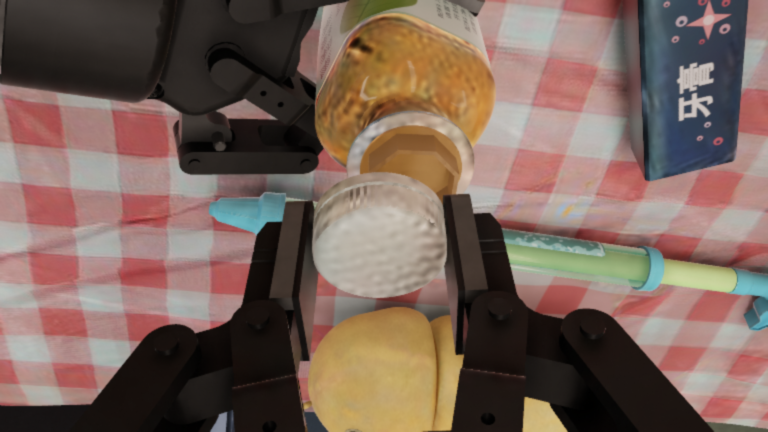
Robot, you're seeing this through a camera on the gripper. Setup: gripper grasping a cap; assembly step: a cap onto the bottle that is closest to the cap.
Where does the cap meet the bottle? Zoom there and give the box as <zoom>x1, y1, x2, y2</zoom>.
<zoom>180, 90, 480, 390</zoom>
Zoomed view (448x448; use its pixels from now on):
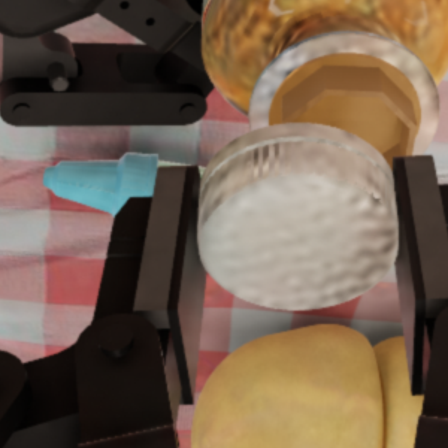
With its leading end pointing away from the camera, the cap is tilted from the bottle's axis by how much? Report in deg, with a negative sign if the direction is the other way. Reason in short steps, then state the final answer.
Leading end at (297, 195)
10 mm back along its center line: (298, 236)
If it were straight, that would be at (299, 231)
The difference has a component of 4.9 px further from the camera
At about 4.31 px/mm, that's 4.9 / 4.31 = 1.1 mm
Its rear end leans asin(1.1 / 10) = 6° that way, so its leading end points nearer to the camera
Answer: -6
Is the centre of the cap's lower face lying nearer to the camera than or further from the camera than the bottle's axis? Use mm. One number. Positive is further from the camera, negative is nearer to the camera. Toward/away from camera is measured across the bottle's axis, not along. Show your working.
Leading end at (297, 195), bottle at (347, 146)
Gap along the axis ≈ 30.6 mm
Pushed straight on, it lands at (293, 100)
Its miss has a component of 50.5 px nearer to the camera
Scale that way ≈ 3.93 px/mm
Offset = 50.5 / 3.93 = 12.8 mm
Answer: -12.8
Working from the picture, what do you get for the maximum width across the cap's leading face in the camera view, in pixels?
196 px
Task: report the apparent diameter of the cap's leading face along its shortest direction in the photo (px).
137 px
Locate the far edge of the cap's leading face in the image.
(304, 258)
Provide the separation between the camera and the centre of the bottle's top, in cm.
22.1 cm
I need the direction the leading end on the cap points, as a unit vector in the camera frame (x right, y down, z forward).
[-0.02, -0.71, 0.70]
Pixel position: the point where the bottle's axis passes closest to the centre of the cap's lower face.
(358, 243)
